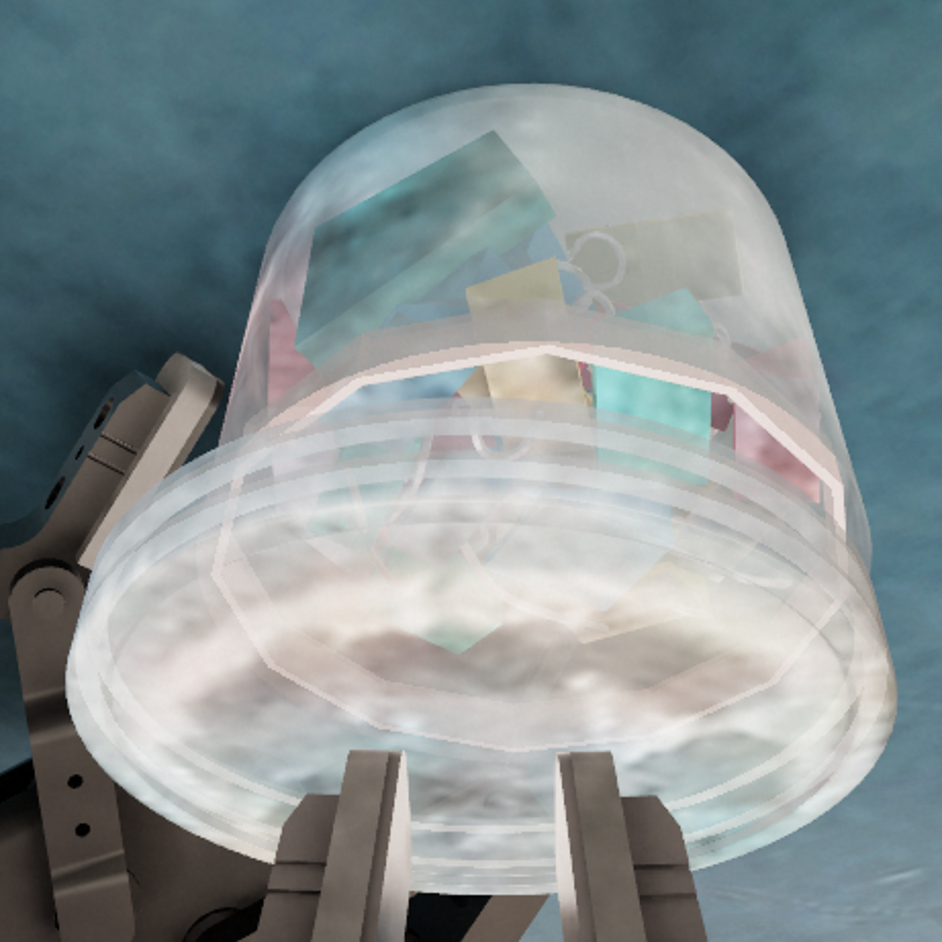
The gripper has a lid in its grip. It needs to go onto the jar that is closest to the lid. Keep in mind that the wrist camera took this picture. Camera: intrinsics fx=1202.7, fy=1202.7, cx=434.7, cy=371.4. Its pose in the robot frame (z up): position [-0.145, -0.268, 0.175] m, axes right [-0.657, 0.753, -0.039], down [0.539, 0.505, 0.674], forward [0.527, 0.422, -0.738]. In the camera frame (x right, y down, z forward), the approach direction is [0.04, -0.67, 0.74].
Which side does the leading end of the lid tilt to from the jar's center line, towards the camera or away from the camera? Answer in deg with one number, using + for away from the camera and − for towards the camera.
-4
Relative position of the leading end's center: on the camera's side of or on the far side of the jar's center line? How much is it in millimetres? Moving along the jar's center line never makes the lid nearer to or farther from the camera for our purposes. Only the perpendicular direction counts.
7.3 mm to the camera's side
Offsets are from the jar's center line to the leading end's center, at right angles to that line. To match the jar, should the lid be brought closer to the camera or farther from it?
Farther
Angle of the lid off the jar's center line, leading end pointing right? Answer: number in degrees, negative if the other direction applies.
0
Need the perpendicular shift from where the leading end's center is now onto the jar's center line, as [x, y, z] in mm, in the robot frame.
[-0.1, 10.7, 0.0]
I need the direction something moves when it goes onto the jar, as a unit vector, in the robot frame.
[0.00, 0.00, -1.00]
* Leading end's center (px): [476, 656]
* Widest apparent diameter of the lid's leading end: 788 px
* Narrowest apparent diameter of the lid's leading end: 421 px
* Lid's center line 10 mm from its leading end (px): [475, 726]
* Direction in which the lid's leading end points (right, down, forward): [0.03, -0.72, 0.69]
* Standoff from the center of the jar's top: 17.9 mm
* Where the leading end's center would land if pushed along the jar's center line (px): [478, 550]
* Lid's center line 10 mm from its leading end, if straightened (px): [475, 723]
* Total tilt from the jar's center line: 4°
